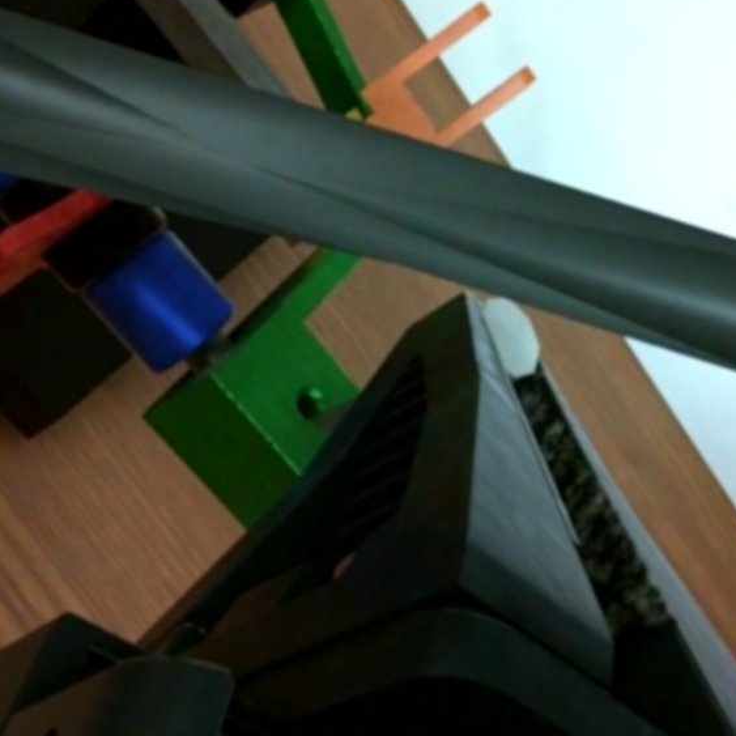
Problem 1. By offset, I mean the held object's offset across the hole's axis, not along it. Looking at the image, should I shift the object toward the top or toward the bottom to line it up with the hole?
Shift it toward the top of the image.
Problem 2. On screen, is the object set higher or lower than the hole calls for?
lower
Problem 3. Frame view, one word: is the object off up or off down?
down
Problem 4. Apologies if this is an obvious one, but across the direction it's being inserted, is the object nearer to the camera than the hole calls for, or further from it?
nearer
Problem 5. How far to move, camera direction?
8 mm away from the camera.
